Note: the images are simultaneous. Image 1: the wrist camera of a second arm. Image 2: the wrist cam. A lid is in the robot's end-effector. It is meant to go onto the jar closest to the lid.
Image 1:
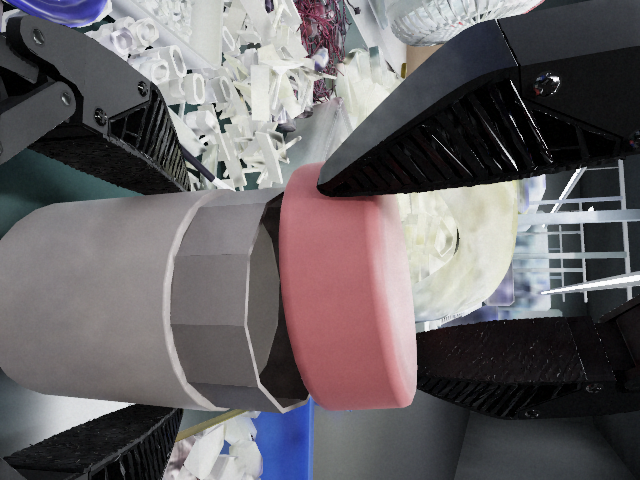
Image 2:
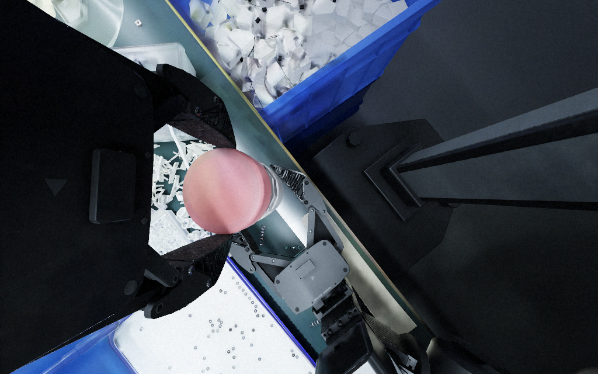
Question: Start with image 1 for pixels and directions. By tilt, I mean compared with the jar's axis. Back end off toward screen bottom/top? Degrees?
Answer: Toward screen top, 6°
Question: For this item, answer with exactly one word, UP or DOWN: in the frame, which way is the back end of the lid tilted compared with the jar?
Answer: UP
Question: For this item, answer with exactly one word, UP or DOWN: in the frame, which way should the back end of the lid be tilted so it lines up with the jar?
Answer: DOWN
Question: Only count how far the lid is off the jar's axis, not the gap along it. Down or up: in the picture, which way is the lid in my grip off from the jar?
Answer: up
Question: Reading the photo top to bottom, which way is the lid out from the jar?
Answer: Toward the top
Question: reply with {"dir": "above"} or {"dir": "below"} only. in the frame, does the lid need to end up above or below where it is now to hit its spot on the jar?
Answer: {"dir": "below"}
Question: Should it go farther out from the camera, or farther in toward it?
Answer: Farther in toward the camera, 3.0 mm.
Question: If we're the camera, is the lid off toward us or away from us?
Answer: away from us
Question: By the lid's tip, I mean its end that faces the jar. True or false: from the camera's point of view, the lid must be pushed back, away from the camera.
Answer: False
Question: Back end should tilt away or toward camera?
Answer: toward
